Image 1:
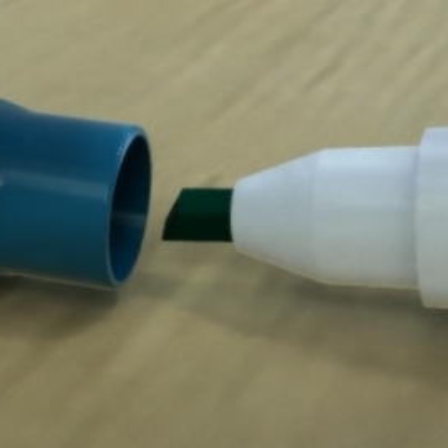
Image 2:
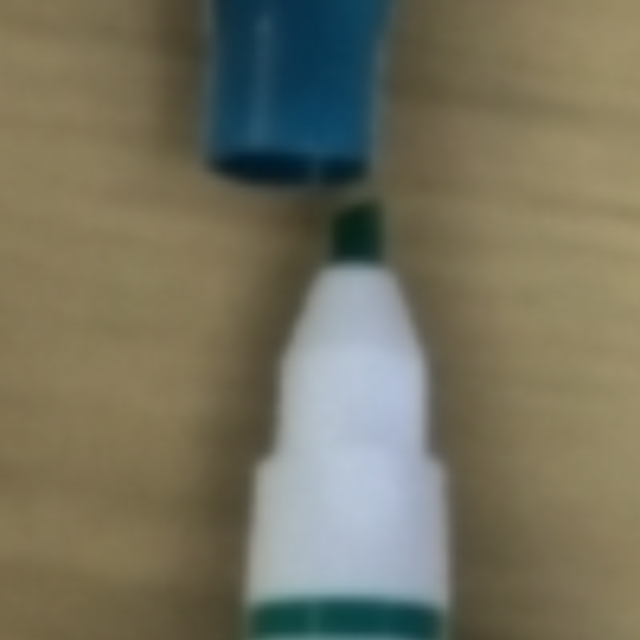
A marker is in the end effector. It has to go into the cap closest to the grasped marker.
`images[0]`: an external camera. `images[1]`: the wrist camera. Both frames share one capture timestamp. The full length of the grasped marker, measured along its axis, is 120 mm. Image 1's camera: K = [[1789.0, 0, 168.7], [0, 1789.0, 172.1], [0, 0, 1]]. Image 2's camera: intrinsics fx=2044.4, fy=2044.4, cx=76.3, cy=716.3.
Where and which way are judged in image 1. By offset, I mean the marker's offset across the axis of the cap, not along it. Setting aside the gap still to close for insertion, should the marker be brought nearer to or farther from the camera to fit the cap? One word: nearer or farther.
nearer
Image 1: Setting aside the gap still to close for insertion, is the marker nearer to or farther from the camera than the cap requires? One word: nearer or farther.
farther
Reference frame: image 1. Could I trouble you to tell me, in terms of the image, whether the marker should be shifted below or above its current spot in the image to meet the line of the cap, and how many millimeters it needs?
Above, 0.7 mm
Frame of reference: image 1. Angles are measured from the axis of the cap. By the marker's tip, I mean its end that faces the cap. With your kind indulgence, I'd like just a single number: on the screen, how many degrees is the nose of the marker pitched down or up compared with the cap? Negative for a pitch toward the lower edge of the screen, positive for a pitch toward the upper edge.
-7°
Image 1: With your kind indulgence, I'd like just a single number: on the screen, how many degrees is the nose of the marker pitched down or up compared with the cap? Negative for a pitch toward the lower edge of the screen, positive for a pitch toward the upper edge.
-7°
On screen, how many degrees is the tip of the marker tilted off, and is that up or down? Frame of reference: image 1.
7°, down
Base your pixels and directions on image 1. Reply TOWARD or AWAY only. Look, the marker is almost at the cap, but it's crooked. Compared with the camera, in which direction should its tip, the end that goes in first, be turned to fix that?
TOWARD
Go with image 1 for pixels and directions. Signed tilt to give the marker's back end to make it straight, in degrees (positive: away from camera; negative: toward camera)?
+2°
